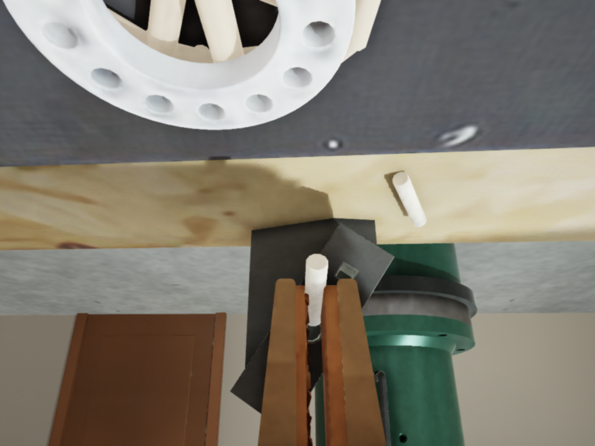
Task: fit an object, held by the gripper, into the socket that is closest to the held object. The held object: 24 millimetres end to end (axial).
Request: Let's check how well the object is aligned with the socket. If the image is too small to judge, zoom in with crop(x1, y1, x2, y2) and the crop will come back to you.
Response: crop(240, 220, 440, 420)
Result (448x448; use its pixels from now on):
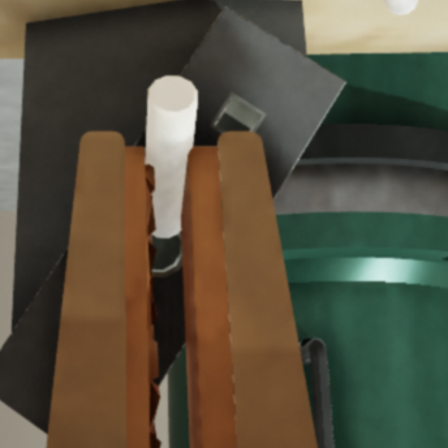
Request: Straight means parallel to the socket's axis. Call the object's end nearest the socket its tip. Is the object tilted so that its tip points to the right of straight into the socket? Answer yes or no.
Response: no
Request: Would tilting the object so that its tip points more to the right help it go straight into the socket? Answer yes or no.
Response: yes
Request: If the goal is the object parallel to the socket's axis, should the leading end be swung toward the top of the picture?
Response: yes
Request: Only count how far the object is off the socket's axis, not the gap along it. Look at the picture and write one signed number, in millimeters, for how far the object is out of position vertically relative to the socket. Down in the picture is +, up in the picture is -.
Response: -2.7 mm
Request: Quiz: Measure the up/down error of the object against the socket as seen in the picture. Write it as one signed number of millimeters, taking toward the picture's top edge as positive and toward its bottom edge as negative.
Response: +2.7 mm
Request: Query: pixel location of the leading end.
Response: [163, 220]
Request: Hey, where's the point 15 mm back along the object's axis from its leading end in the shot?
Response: [169, 144]
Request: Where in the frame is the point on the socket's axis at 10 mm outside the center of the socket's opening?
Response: [159, 245]
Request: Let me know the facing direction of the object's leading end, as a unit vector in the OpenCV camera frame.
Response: [-0.01, 0.66, 0.75]
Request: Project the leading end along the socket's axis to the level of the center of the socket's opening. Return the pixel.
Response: [162, 222]
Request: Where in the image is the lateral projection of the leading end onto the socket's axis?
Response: [158, 245]
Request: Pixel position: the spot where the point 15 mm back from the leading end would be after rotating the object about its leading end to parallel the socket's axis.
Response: [165, 216]
